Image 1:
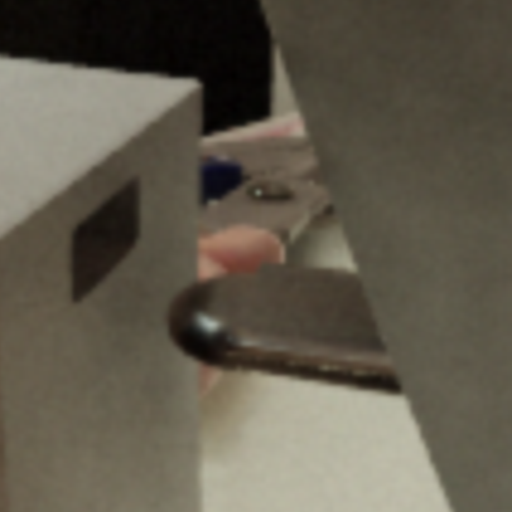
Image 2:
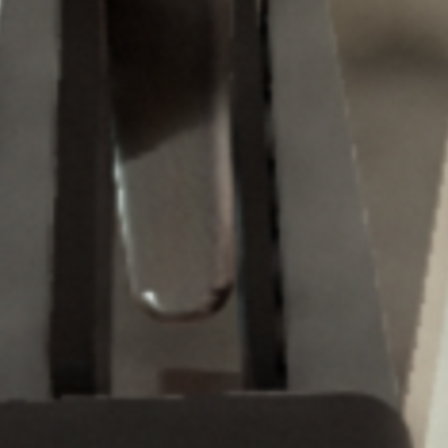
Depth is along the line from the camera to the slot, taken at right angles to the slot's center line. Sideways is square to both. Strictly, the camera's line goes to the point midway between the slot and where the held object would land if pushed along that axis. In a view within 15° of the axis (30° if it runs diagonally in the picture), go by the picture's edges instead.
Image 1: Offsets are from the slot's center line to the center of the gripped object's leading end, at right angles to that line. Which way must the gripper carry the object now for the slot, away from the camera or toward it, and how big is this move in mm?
Toward the camera, 5.8 mm.
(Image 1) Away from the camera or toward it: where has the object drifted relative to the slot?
Away from it
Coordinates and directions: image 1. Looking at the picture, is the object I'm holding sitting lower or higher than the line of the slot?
lower
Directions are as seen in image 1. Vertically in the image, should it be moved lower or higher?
Higher
